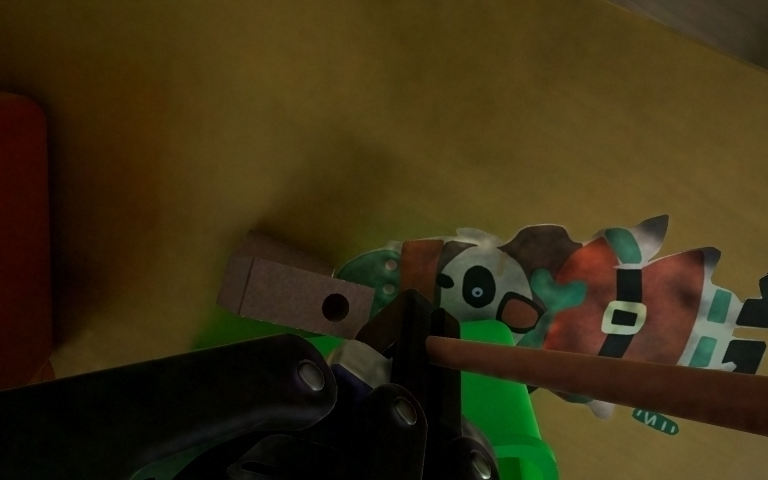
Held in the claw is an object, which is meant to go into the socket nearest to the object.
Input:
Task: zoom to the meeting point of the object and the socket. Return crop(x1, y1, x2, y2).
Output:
crop(290, 280, 430, 420)
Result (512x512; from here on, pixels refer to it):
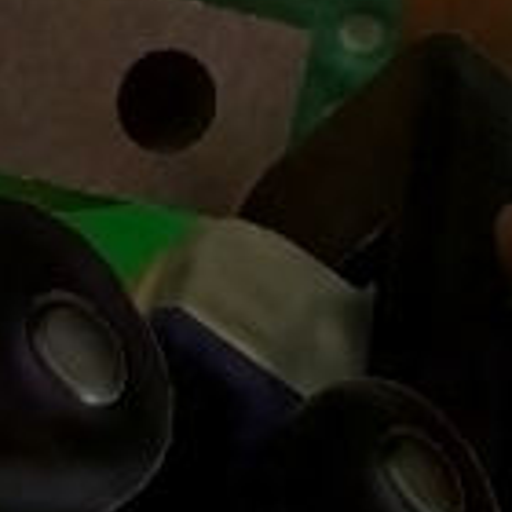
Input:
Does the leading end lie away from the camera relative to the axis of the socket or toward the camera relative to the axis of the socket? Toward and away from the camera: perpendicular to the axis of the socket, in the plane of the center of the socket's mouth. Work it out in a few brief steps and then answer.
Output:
Leading end at (262, 213), socket at (167, 101)
Gap along the axis ≈ 2.5 mm
Pushed straight in, it lands at (250, 209)
Its miss has a component of 110.8 px away from the camera
Scale that way ≈ 12.31 px/mm
Offset = 110.8 / 12.31 = 9.0 mm
=> Away
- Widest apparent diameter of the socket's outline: 106 px
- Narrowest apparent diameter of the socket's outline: 98 px
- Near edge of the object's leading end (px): (227, 203)
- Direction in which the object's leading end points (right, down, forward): [-0.40, 0.09, 0.91]
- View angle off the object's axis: 21 degrees
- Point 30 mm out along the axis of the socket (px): (318, 137)
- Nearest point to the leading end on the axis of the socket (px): (177, 104)
